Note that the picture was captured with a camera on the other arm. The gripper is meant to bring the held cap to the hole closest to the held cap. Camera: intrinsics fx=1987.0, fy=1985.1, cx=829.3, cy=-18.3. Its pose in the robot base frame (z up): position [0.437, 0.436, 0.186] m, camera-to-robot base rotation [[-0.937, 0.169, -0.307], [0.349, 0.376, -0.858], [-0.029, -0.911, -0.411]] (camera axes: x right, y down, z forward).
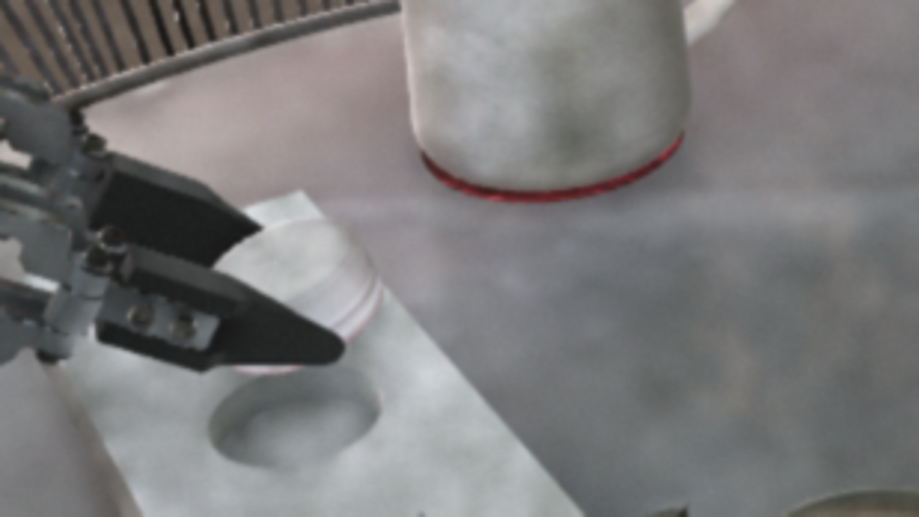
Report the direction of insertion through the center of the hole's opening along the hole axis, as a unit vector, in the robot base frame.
[0.00, 0.00, -1.00]
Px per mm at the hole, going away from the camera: 2.3
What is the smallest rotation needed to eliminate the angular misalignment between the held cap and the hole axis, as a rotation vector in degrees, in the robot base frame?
[-1, -13, 0]
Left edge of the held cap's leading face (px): (223, 353)
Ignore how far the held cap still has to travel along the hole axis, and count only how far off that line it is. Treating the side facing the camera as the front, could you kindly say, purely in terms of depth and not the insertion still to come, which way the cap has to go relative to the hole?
Toward the front
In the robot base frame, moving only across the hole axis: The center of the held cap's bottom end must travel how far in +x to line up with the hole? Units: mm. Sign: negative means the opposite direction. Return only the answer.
6
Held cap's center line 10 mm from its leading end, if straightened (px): (298, 286)
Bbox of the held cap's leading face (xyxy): [223, 267, 384, 376]
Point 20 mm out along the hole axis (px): (284, 348)
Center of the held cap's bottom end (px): (304, 319)
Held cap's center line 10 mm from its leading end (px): (289, 289)
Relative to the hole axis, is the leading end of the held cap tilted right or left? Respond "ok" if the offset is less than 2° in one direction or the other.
Right
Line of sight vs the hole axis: 55°
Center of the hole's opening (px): (295, 413)
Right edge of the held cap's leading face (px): (383, 287)
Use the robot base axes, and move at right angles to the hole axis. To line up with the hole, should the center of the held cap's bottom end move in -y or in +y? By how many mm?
9 mm +y
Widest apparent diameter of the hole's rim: 178 px
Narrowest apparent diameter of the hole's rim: 98 px
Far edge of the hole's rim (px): (288, 367)
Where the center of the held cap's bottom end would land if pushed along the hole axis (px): (315, 388)
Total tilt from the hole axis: 13°
